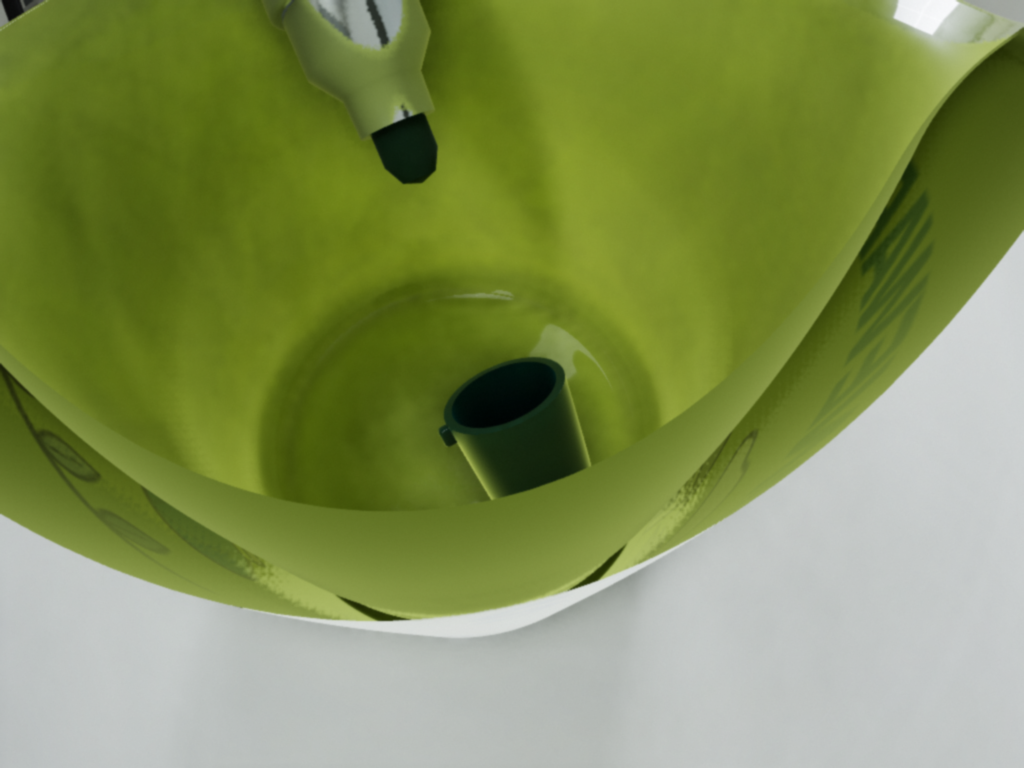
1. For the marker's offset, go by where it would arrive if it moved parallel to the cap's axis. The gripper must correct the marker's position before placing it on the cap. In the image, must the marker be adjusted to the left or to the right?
To the left
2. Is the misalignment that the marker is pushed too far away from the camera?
No
